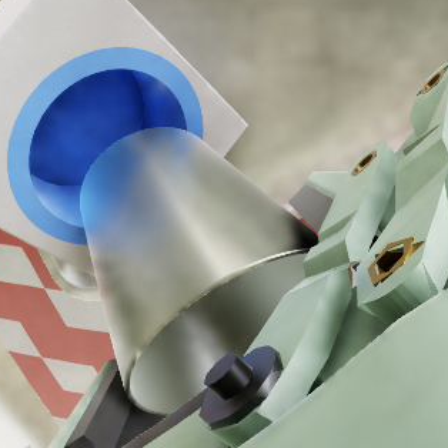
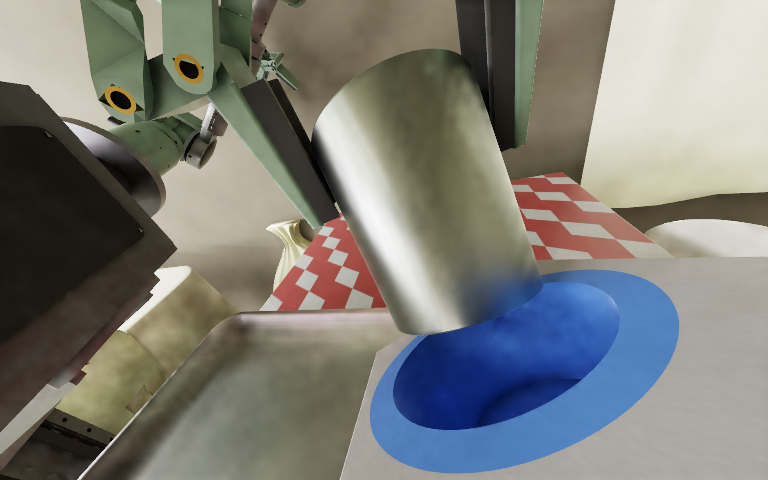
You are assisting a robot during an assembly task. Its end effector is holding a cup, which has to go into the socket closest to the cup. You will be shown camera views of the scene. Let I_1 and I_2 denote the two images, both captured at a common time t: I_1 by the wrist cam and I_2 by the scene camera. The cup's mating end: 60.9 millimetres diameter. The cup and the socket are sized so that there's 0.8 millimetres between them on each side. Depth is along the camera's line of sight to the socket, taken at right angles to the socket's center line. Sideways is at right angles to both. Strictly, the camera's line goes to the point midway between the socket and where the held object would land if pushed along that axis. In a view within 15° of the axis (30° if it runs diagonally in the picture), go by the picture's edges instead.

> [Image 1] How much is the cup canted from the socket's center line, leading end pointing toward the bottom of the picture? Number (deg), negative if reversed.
-10
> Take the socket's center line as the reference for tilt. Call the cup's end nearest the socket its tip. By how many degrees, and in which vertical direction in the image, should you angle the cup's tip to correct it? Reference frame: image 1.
10° down
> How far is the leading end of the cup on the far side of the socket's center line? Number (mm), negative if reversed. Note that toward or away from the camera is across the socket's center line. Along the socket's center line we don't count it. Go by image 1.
+19.2
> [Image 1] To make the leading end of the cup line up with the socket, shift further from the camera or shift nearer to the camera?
Nearer
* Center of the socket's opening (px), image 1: [113, 153]
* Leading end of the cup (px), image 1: [150, 190]
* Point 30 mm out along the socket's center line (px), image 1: [152, 190]
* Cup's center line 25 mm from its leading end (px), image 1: [176, 232]
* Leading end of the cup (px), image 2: [463, 302]
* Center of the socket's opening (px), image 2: [483, 336]
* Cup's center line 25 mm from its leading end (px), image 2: [438, 241]
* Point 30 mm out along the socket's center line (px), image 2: [429, 249]
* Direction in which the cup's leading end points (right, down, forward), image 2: [0.36, 0.93, -0.10]
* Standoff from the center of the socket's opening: 6.4 mm
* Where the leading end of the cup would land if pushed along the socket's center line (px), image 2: [472, 317]
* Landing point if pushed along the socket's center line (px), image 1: [142, 183]
